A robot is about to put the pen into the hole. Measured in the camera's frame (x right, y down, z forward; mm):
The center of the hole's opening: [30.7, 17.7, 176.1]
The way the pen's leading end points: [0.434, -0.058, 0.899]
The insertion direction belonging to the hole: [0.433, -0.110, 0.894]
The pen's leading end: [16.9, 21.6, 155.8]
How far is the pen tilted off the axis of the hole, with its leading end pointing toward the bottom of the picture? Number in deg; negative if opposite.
3
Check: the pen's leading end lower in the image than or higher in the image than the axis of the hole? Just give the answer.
Lower
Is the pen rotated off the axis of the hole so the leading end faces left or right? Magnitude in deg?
0°
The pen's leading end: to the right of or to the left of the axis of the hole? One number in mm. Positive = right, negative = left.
-3
